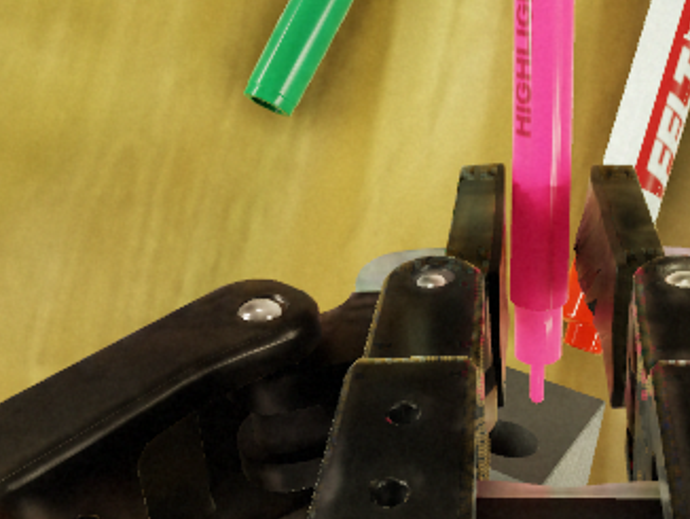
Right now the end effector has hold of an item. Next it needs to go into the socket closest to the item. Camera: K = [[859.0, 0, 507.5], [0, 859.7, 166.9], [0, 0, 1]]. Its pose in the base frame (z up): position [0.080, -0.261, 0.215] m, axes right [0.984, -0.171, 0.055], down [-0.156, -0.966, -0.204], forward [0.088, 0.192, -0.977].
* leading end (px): (537, 401)
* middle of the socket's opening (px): (503, 437)
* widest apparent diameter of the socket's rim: 72 px
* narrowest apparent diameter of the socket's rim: 35 px
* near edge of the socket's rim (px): (499, 455)
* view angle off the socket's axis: 62°
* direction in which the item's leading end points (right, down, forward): [0.00, 0.95, 0.30]
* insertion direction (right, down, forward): [-0.19, 0.96, 0.18]
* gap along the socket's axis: 7 mm
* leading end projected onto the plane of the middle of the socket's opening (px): (529, 439)
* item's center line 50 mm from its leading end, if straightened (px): (596, 123)
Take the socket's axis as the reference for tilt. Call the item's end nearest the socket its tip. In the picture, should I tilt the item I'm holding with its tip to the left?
Yes
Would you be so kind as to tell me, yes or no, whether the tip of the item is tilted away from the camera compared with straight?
Yes
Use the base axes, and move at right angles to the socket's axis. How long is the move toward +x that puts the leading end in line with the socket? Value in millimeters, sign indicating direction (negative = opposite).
-4
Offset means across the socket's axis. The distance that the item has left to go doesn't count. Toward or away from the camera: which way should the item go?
Toward the camera
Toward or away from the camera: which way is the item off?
Away from the camera
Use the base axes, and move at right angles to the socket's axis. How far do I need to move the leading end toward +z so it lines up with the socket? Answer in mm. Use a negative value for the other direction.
1
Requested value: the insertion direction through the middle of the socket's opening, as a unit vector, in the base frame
[-0.32, -0.86, -0.39]
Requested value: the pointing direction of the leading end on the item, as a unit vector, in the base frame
[-0.13, -0.87, -0.49]
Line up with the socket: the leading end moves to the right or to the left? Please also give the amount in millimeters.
left, 4 mm
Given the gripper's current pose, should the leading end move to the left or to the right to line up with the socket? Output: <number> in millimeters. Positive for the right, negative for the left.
-4
